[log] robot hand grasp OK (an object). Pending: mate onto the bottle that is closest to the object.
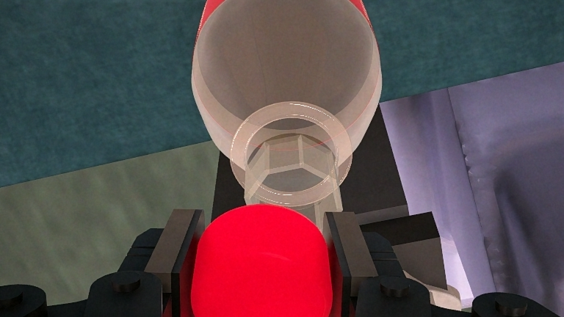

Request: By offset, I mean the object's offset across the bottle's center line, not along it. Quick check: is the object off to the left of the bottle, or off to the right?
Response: It's off to the left.
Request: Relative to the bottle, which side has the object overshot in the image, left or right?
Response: Left
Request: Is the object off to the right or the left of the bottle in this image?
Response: The left
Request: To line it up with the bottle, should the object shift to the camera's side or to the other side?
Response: the camera's side
